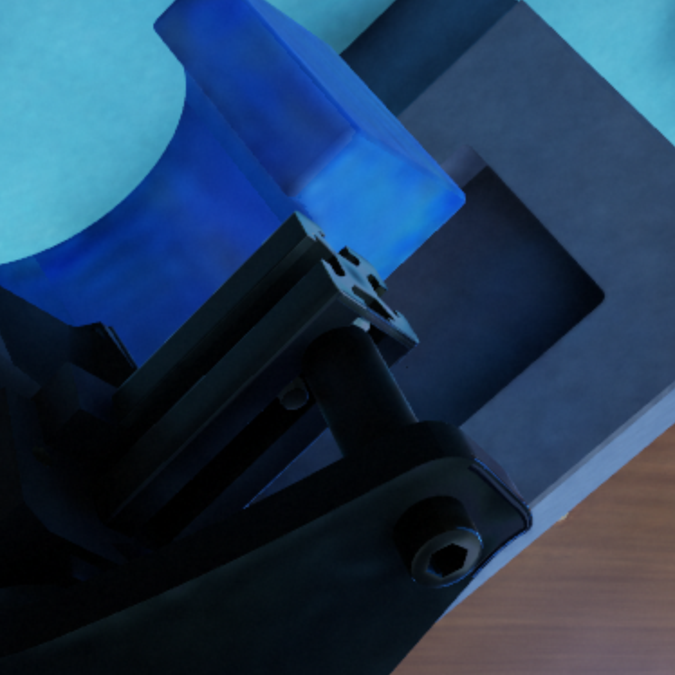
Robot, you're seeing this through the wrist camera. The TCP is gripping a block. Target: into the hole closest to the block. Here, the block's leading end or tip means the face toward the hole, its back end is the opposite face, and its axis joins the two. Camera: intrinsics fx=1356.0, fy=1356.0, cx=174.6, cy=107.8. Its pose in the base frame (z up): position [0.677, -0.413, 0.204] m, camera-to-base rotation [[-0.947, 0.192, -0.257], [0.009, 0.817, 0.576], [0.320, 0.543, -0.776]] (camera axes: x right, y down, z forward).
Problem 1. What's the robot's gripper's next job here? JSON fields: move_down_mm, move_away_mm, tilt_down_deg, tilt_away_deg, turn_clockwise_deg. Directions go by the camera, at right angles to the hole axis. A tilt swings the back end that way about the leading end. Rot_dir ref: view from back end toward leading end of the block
{"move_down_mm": 2.5, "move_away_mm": -4.4, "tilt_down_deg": 0, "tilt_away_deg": -1, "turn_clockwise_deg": 1}
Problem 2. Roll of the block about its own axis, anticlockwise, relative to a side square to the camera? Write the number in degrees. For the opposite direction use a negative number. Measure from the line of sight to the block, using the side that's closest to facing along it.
-29
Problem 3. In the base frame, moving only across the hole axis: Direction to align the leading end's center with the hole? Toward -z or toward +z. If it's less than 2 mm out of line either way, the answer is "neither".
+z
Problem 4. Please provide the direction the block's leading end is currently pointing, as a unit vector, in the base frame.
[-0.65, 0.70, -0.28]
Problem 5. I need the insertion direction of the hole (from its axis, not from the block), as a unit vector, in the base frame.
[-0.64, 0.70, -0.30]
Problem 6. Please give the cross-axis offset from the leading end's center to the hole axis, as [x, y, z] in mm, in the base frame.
[-1.1, 1.0, 4.8]
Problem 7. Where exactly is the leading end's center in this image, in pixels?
(229, 283)
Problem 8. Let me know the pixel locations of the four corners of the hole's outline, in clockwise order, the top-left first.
(178, 408), (466, 141), (608, 296), (286, 578)
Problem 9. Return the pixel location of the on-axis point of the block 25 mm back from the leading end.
(116, 239)
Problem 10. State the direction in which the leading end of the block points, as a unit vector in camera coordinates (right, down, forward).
[0.53, 0.30, 0.79]
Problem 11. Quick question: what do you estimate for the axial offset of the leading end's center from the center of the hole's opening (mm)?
39 mm
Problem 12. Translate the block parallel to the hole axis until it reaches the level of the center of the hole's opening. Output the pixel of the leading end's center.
(356, 331)
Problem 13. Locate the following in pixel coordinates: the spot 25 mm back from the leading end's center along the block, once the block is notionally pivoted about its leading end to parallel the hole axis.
(119, 241)
